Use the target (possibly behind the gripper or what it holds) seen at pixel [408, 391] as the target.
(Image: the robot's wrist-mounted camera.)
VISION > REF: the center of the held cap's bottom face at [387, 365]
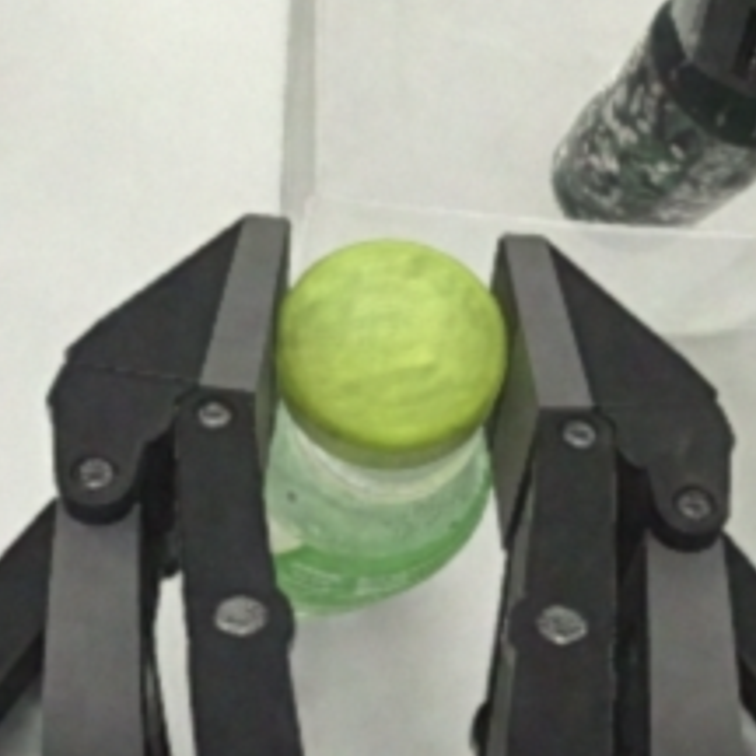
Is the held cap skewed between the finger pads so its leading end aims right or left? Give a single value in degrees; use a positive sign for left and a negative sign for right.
-1
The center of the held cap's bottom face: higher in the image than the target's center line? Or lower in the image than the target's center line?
Lower
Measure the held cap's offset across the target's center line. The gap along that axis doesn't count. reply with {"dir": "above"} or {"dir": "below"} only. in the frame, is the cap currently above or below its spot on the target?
{"dir": "below"}
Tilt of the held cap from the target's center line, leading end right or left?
Right
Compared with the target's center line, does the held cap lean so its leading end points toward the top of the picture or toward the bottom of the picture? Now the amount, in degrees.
Down, 1 degree
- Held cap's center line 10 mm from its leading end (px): [391, 339]
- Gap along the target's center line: 13.8 mm
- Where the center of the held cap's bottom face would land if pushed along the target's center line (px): [366, 393]
